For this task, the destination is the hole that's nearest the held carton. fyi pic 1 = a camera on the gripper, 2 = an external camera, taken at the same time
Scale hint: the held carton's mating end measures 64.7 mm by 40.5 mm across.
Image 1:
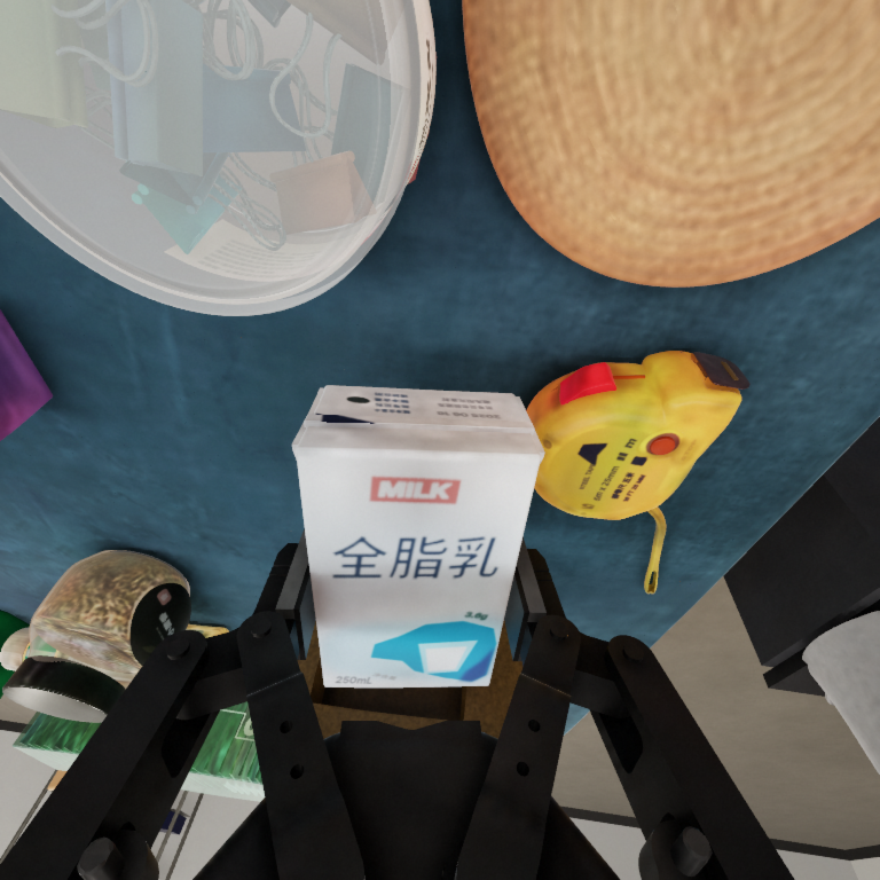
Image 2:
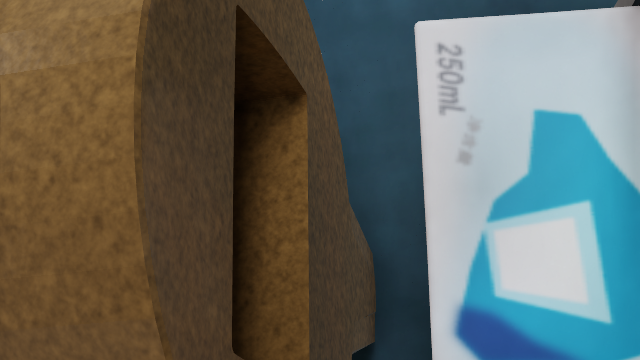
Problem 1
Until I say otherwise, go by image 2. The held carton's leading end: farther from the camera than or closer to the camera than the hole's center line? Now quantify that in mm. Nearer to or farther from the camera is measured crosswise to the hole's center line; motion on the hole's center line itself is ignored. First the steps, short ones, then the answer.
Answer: Image 2: leading end at [424, 214], hole at [274, 203]
Image 1: leading end at [408, 640], hole at [394, 659]
Let g be the gap along the axis, d the offset away from image 2's camera, and s the offset downward in image 2
s ≈ 5.4 mm
In image 2 it looks 27.9 mm out along the axis: 0.95 g + 0.31 d = 27.9
In image 1 it looks 6.4 mm out along the axis: 0.37 g + 0.92 d + 0.12 s = 6.4
Solving: g = 31.5 mm, d = -6.4 mm
Answer: 6.4 mm closer
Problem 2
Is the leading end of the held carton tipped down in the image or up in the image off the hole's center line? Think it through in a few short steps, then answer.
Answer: Leading end at [424, 214]
30 mm back along its center line: [585, 206]
If it were straight, that would be at [586, 198]
The difference has a component of 8.6 px down in the image
At about 5.43 px/mm, that's 8.6 / 5.43 = 1.6 mm
Its tail end leans asin(1.6 / 30) = 3° that way, so its leading end points up in the image
Answer: Up
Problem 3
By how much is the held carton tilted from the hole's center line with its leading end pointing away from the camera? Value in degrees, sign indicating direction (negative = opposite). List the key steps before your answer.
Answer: If it were straight, the held carton would be seen about 80° from end-on
It's seen about 90° from end-on
Its tail end leans 90 - 80 = 10° farther from the camera, so its leading end points closer to the camera
Answer: -10
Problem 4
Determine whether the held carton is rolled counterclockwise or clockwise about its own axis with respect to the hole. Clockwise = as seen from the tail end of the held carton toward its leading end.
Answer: Counterclockwise
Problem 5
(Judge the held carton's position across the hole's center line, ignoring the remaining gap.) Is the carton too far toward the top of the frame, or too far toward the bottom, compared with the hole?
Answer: Too far toward the bottom
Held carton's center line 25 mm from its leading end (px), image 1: [411, 601]
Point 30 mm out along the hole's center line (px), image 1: [393, 630]
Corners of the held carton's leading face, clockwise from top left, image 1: [340, 599], [478, 601], [490, 689], [323, 689]
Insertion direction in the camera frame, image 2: [-0.96, 0.11, 0.27]
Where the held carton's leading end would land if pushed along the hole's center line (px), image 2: [267, 231]
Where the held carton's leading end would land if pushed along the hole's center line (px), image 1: [408, 670]
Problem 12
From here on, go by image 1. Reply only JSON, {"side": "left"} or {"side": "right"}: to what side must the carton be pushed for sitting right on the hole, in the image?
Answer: {"side": "left"}
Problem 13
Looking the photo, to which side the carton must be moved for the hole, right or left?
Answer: Left
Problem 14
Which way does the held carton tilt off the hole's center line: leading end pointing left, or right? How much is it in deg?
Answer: 1 degree left
